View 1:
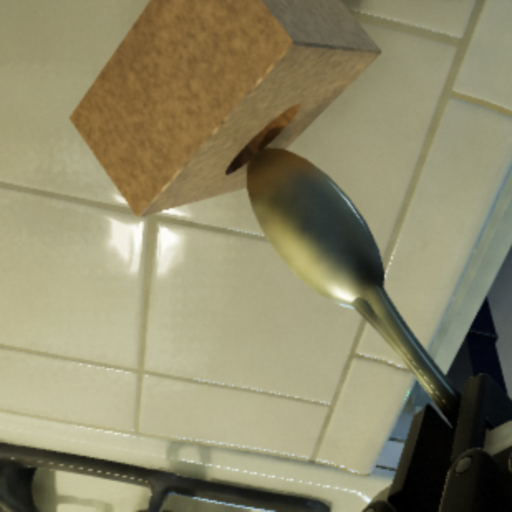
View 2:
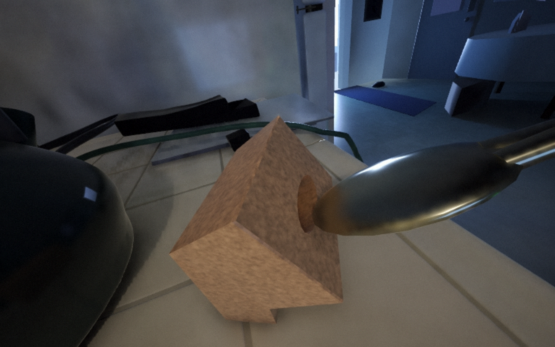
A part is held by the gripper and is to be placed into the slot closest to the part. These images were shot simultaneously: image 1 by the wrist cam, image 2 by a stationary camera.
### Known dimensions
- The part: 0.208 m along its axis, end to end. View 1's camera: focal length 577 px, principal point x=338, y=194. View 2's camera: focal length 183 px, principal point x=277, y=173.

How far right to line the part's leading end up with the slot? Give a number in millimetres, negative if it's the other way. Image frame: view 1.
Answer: +4.5
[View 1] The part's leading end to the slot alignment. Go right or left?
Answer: Right
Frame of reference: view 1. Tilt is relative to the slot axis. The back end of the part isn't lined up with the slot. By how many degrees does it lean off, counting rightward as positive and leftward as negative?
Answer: +2°
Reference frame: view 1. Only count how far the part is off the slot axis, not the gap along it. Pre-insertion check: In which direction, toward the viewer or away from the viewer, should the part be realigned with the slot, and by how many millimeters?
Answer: Toward the viewer, 5.9 mm
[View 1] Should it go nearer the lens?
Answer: Yes
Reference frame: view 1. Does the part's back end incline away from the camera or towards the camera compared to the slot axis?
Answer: Away
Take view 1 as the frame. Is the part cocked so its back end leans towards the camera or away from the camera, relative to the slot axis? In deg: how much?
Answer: Away, 3°
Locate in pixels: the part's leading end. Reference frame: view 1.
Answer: x=253, y=153
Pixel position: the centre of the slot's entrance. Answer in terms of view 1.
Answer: x=262, y=140
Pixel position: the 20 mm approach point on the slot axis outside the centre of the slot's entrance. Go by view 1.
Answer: x=300, y=192
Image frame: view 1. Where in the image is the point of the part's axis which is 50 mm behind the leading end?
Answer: x=353, y=280
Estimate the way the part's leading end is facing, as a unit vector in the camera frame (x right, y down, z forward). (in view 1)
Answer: [-0.62, -0.78, 0.10]
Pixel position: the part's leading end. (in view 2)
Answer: x=311, y=215
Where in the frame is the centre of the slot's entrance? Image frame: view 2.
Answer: x=308, y=199
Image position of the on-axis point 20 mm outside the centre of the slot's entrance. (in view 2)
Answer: x=351, y=180
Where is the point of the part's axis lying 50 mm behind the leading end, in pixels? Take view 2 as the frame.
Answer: x=466, y=163
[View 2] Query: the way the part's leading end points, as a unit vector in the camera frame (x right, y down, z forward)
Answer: [-0.77, 0.40, 0.50]
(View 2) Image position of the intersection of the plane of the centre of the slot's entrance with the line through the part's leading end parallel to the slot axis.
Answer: x=311, y=215
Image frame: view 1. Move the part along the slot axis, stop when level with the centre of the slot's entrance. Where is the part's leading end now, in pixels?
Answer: x=253, y=153
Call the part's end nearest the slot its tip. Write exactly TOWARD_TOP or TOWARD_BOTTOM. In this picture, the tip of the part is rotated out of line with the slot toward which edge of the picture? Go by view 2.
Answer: TOWARD_TOP
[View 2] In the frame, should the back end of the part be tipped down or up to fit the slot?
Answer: up
